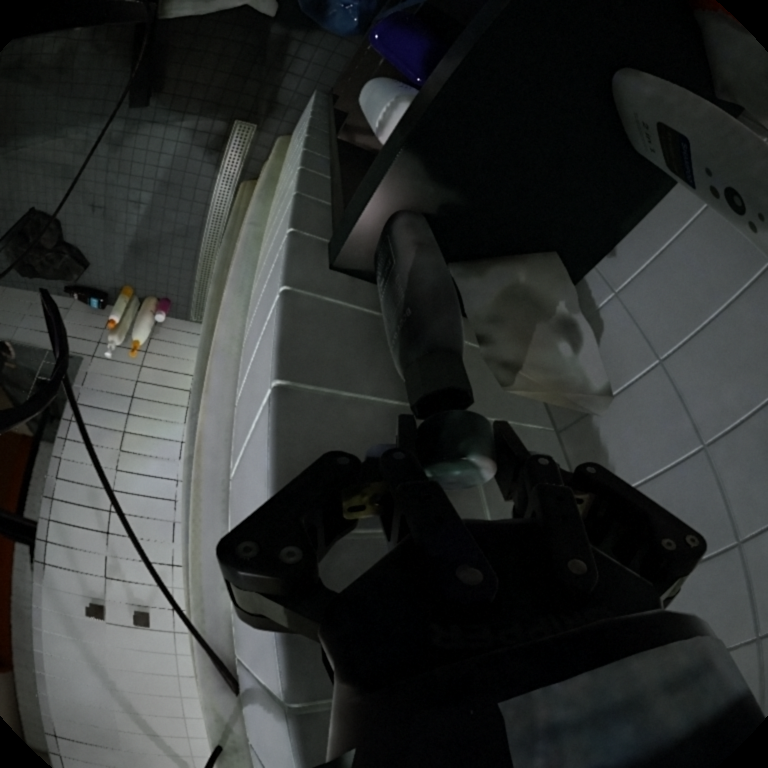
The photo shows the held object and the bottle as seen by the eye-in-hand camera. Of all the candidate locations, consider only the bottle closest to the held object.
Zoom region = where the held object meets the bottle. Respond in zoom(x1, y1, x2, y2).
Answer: zoom(370, 350, 520, 500)
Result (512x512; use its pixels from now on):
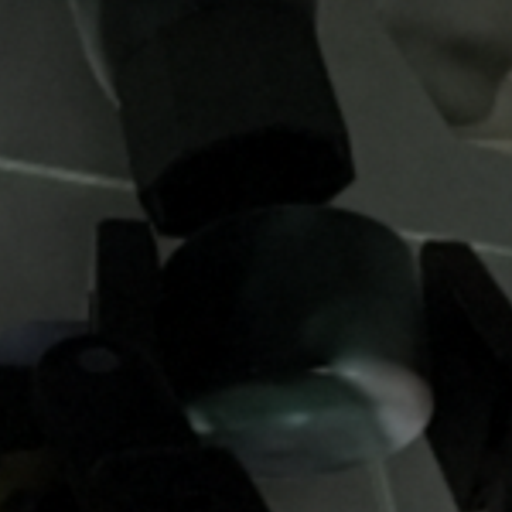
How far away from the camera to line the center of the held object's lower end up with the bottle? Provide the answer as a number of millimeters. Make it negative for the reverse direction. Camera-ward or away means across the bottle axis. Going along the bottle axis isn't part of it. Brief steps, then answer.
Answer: Leading end at (287, 273), bottle at (251, 188)
Gap along the axis ≈ 11.2 mm
Pushed straight on, it lands at (268, 203)
Its miss has a component of 18.3 px farther from the camera
Scale that way ≈ 3.39 px/mm
Offset = 18.3 / 3.39 = 5.4 mm
Final answer: -5.4
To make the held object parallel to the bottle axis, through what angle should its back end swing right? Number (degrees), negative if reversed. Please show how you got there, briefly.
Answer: Leading end at (287, 273)
20 mm back along its center line: (295, 407)
If it were straight, that would be at (322, 410)
The difference has a component of 25.4 px left
At about 7.82 px/mm, that's 25.4 / 7.82 = 3.2 mm
Its back end leans asin(3.2 / 20) = 9° that way, so its leading end points right
Final answer: +9
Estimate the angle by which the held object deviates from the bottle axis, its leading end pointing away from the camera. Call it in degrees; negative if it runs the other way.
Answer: +7
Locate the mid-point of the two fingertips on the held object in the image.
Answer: (278, 287)
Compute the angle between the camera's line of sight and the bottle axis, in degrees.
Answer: 62
